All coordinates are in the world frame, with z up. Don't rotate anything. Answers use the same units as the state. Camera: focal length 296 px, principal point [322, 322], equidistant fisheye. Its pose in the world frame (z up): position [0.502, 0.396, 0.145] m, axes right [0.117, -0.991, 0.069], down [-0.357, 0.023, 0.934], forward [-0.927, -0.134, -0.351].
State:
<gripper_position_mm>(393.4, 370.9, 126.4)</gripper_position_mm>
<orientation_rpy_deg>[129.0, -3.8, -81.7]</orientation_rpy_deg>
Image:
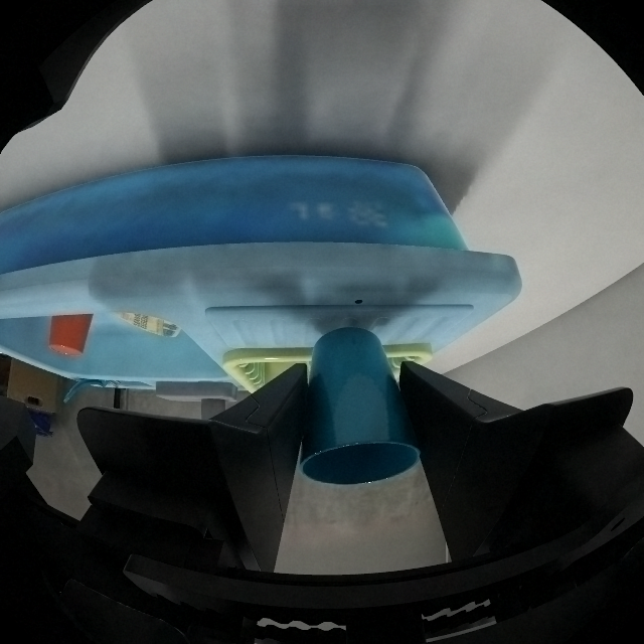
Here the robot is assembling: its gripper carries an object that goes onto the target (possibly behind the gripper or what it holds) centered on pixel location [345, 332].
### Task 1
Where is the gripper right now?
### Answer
(393.4, 370.9, 126.4)

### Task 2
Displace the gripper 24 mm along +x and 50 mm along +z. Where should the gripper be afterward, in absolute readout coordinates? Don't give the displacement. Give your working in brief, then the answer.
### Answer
Now at (393.4, 370.9, 126.4)
Move by (24.0, 0.0, 50.0)
x: 393.4 + 24.0 = 417.4
y: 370.9 + 0.0 = 370.9
z: 126.4 + 50.0 = 176.4
Final answer: (417.4, 370.9, 176.4)

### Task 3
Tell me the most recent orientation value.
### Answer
[129.0, -3.8, -81.7]
